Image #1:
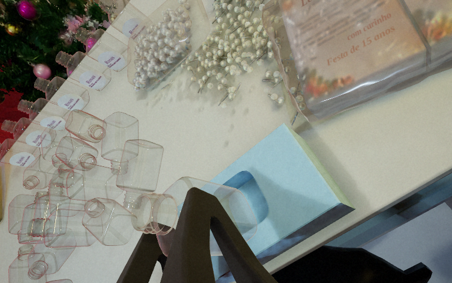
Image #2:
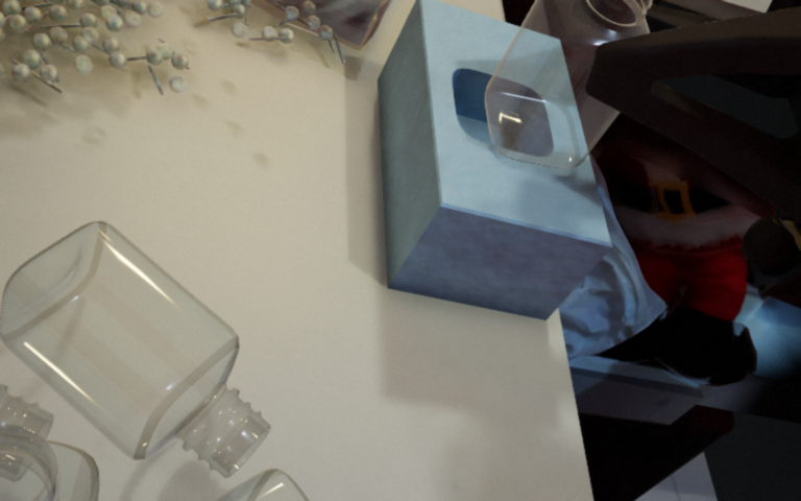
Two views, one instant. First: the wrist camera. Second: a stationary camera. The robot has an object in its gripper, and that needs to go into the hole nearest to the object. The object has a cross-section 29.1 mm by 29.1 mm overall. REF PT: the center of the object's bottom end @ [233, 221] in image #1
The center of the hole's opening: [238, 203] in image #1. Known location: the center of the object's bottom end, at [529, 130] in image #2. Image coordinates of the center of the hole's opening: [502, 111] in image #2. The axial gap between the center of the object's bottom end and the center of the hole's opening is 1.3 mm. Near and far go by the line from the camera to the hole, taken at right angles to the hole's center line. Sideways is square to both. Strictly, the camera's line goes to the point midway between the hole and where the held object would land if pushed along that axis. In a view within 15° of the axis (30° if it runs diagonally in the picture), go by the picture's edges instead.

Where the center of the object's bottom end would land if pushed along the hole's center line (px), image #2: [527, 133]
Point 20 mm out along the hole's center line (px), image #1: [217, 199]

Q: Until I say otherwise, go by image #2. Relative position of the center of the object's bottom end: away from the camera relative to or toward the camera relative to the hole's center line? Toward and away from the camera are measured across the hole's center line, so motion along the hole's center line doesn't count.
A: Toward

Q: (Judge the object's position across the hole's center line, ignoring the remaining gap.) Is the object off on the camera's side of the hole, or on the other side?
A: the camera's side

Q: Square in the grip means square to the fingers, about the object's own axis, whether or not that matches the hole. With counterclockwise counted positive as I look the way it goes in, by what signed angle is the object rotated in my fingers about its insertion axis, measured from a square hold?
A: 3°

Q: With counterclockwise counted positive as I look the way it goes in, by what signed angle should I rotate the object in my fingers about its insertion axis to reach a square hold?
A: -3°

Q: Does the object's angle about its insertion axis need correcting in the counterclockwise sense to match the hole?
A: No.

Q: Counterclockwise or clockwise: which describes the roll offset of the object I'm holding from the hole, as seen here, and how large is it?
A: Counterclockwise, 2°.
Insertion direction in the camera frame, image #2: [-0.37, 0.60, 0.71]

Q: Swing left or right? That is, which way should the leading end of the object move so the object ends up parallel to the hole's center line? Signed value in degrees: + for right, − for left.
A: -1
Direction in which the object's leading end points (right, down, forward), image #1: [0.63, 0.28, 0.73]
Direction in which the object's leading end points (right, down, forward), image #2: [-0.32, 0.56, 0.77]
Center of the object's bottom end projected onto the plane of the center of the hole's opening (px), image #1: [234, 221]
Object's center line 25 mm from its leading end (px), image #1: [201, 218]

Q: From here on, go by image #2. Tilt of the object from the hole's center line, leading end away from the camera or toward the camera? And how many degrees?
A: Away, 5 degrees

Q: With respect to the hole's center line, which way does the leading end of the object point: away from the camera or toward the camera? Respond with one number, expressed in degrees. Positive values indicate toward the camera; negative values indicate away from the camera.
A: -5
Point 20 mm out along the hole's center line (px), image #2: [535, 60]
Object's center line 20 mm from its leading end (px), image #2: [561, 81]
